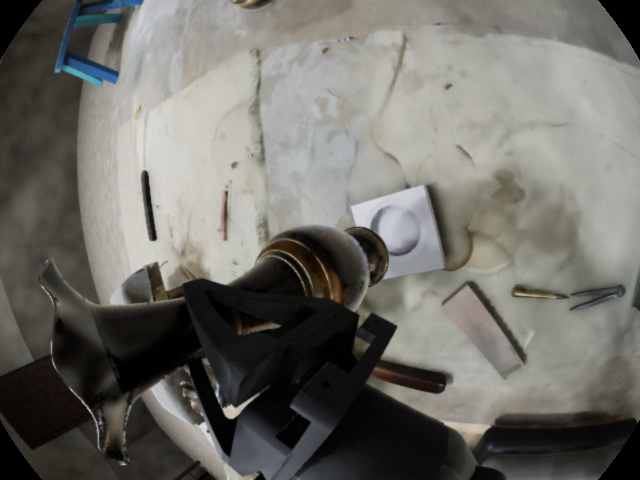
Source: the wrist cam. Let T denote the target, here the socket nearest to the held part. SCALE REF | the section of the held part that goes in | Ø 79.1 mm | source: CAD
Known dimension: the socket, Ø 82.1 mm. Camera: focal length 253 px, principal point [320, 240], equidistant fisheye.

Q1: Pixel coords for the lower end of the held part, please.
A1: [360, 257]
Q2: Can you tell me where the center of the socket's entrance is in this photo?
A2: [394, 230]
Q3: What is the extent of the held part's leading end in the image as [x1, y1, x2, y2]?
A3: [333, 226, 389, 286]
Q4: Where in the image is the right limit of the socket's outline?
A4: [420, 233]
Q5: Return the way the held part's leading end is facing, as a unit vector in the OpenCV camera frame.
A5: [0.54, -0.12, 0.83]
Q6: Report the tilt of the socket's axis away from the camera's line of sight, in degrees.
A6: 16.0
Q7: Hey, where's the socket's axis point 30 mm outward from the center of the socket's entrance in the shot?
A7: [390, 234]
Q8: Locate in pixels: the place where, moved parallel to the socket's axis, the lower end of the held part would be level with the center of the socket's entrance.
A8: [380, 240]
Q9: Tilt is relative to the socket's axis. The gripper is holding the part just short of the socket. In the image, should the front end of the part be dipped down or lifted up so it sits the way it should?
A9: up
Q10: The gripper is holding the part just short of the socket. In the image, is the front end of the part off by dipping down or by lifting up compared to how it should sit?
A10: down
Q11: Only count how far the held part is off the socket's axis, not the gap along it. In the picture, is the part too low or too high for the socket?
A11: It's too low in the picture.
